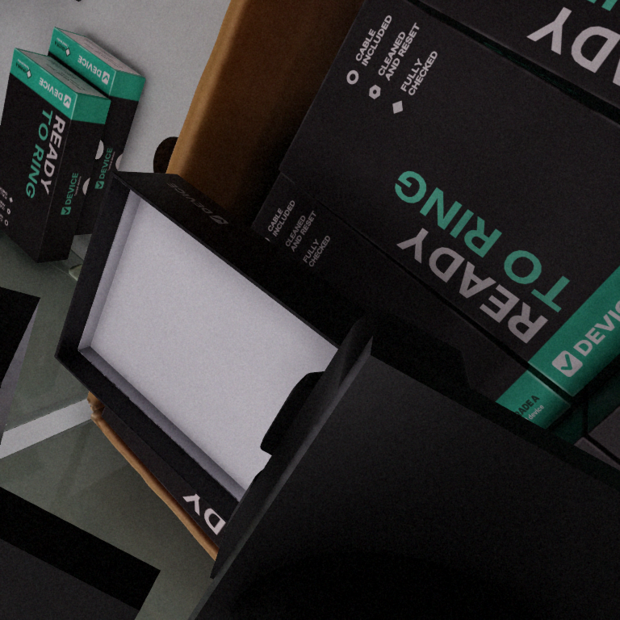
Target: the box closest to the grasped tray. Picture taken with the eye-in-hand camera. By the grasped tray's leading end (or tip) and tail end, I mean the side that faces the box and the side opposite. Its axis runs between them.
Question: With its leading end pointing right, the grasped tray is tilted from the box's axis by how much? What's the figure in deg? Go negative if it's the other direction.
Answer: -2

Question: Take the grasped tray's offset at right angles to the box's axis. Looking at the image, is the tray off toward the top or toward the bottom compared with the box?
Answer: It's off toward the top of the image.

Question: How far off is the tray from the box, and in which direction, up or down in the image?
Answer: 3.3 mm up

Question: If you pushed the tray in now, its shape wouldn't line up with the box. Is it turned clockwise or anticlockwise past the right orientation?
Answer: It's turned anticlockwise past it.

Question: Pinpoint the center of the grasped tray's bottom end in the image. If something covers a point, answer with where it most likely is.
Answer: (287, 379)

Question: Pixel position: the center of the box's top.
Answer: (359, 346)

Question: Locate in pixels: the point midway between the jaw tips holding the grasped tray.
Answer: (398, 373)

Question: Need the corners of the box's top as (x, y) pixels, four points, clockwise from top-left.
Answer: (280, 169), (573, 405), (439, 525), (207, 304)

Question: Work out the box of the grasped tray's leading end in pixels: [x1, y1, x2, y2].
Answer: [116, 173, 547, 594]

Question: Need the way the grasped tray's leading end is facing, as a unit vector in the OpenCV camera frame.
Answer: [0.46, -0.20, 0.87]

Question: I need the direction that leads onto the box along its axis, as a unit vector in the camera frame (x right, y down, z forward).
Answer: [0.48, -0.20, 0.85]

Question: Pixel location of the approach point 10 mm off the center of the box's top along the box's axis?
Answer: (351, 350)

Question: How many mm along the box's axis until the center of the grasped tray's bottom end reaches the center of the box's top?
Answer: 72.0 mm

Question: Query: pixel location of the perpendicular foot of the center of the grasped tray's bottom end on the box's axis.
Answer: (295, 387)

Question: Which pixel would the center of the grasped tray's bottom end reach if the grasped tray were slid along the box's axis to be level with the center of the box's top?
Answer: (352, 339)

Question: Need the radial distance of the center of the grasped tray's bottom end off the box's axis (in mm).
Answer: 5.4 mm
